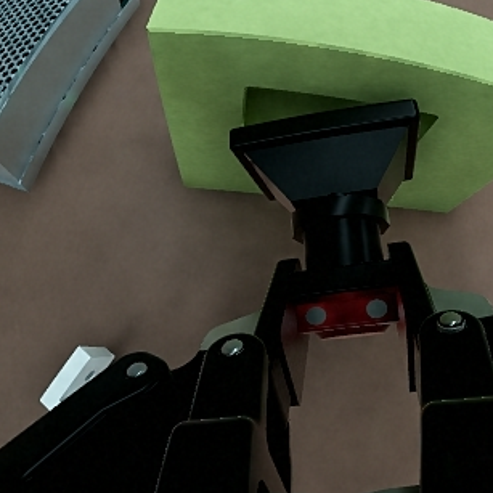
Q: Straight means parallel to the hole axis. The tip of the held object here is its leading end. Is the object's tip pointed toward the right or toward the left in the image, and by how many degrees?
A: Toward the left, 7°

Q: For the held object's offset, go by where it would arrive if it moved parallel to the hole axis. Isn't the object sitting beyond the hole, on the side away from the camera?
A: No

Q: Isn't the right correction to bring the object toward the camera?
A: No

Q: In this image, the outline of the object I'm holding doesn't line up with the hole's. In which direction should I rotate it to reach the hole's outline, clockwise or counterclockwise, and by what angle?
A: Clockwise, 21°.

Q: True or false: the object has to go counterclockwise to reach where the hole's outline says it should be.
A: False.

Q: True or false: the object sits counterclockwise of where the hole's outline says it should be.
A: True.
